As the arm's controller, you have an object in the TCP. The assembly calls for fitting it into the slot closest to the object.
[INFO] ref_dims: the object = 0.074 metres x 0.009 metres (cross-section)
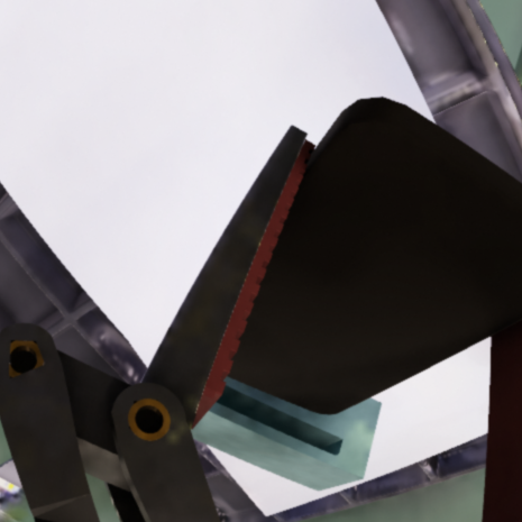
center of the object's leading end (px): (260, 382)
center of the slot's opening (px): (273, 418)
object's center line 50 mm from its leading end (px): (304, 345)
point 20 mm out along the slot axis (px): (289, 407)
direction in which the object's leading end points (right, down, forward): [-0.50, 0.38, 0.78]
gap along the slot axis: 11.2 mm
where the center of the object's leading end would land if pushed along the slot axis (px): (252, 389)
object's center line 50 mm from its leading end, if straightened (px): (304, 342)
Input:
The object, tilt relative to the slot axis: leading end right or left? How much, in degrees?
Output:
0 deg
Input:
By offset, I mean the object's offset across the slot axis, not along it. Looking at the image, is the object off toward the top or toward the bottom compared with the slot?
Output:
It's off toward the top of the image.
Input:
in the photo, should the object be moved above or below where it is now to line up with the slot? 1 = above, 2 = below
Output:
2
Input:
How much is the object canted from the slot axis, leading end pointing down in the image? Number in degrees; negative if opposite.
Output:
-1
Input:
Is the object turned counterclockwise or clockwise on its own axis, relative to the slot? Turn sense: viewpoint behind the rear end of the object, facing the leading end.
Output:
counterclockwise
